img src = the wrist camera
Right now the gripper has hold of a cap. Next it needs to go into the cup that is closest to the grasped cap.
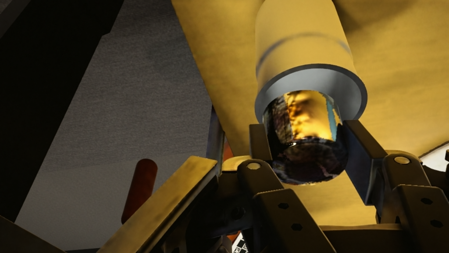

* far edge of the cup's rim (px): (313, 137)
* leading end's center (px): (300, 115)
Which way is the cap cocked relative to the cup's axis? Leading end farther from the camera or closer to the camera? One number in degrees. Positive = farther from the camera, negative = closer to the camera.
-1.5
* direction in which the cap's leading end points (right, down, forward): [0.04, -0.76, 0.65]
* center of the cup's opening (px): (309, 106)
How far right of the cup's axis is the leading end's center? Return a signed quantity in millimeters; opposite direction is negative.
-5.4
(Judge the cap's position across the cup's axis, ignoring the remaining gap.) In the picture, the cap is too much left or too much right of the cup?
Too much left
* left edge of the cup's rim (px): (260, 114)
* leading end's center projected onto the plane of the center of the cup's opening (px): (298, 102)
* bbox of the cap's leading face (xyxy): [262, 88, 338, 138]
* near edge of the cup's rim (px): (304, 68)
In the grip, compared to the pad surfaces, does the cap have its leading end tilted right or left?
right
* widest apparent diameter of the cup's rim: 102 px
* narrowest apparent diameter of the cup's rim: 69 px
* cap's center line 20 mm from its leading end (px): (304, 147)
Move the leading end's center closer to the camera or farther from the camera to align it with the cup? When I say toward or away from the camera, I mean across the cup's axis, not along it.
farther
